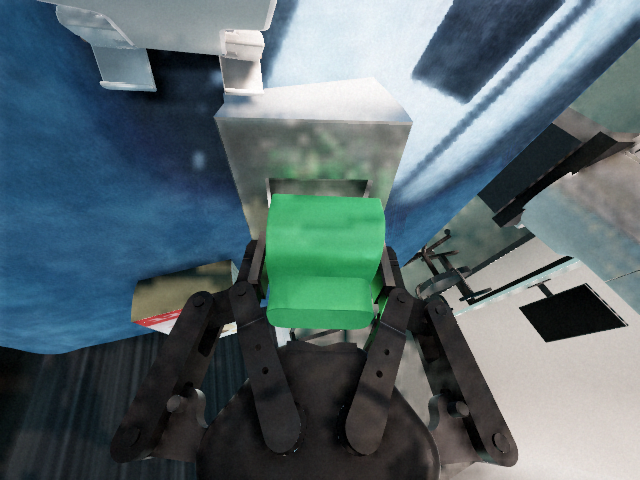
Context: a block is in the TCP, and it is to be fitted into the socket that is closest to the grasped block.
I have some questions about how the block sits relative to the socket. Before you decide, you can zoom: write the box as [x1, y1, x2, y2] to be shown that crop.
[230, 120, 470, 360]
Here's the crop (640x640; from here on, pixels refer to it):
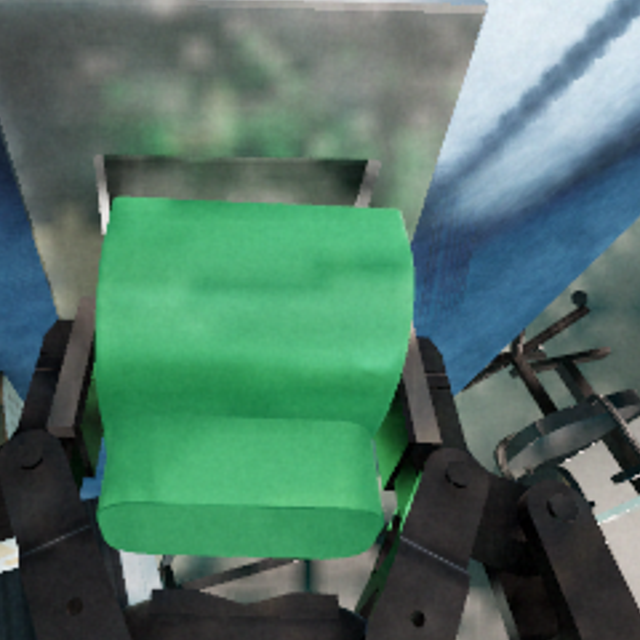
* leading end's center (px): [244, 294]
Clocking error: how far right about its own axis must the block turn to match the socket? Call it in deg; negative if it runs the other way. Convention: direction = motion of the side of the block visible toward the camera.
-1.2
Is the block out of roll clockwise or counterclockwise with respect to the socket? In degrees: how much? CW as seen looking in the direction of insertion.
clockwise, 1.2°
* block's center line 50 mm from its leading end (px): [243, 468]
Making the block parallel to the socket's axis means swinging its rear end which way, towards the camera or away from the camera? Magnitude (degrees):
away, 0.1°
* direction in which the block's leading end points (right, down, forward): [0.01, -0.76, 0.65]
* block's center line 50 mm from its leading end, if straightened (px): [247, 468]
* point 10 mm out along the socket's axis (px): [229, 285]
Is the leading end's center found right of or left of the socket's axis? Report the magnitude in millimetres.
right, 4 mm
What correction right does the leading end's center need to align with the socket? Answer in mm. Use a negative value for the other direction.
-4
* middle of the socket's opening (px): [229, 258]
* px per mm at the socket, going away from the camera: 2.7
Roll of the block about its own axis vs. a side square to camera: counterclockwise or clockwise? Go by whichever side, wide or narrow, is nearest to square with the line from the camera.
clockwise
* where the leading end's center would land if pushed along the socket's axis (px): [243, 270]
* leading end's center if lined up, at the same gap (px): [229, 282]
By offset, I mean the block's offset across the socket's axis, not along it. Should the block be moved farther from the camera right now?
No
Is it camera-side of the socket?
No.
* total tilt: 1.1°
